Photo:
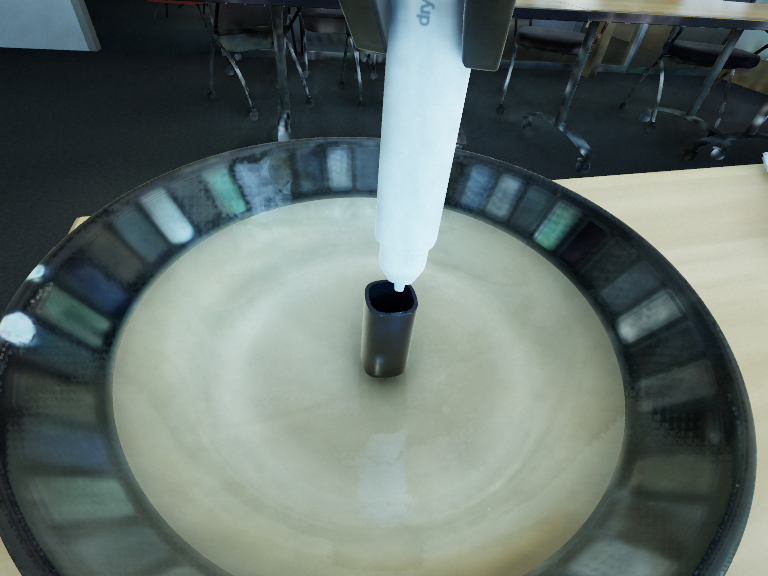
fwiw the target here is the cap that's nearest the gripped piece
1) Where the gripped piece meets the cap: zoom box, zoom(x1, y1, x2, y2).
zoom(340, 190, 500, 350)
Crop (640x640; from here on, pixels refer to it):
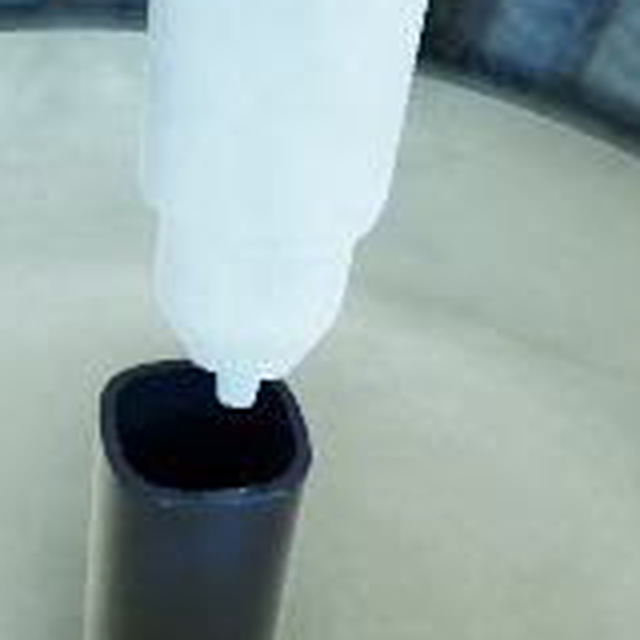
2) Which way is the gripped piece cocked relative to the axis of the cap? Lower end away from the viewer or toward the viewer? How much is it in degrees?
Away, 4.3°
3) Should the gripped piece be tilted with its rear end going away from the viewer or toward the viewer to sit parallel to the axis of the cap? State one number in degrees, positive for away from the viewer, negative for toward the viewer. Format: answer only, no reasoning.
4.3
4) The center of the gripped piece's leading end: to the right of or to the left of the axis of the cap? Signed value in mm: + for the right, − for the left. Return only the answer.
2
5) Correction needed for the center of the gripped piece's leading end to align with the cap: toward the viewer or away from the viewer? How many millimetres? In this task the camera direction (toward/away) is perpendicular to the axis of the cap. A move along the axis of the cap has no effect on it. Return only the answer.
Toward, 2 mm
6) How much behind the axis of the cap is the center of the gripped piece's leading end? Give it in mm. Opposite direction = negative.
2
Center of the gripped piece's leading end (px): (235, 398)
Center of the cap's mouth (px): (204, 427)
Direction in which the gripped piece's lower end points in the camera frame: [-0.06, 0.69, 0.72]
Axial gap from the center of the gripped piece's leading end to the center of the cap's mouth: 2 mm
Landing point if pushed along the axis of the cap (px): (233, 414)
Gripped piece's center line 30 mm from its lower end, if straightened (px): (275, 92)
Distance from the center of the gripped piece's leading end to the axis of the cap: 3 mm
